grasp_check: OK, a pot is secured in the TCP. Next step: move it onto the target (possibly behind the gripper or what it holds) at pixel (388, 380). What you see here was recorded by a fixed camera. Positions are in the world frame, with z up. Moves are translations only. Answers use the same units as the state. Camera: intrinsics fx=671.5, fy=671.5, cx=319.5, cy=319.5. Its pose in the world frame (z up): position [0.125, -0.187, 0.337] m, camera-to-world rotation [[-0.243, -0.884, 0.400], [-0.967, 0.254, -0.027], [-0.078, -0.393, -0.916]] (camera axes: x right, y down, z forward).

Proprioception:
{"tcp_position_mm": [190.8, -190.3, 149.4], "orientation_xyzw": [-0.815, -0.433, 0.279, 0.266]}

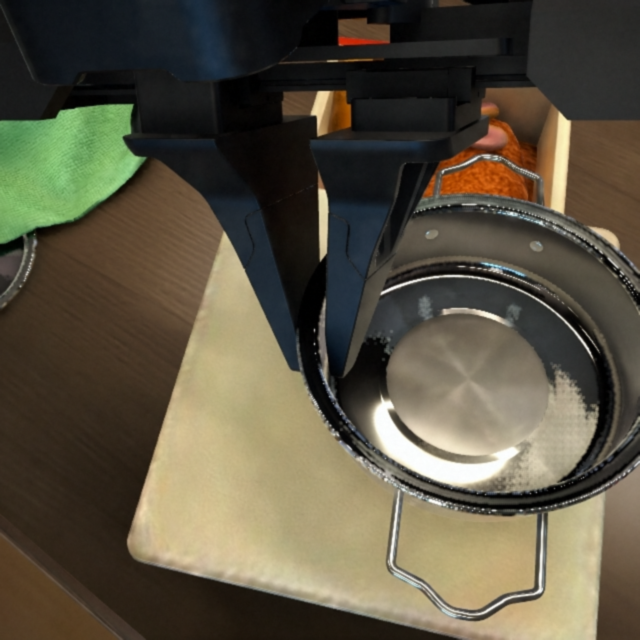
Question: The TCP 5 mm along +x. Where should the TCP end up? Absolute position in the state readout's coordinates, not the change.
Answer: [195.8, -190.3, 149.4]

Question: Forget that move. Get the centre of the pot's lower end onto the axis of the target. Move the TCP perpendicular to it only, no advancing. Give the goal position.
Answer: [204.7, -170.0, 149.4]
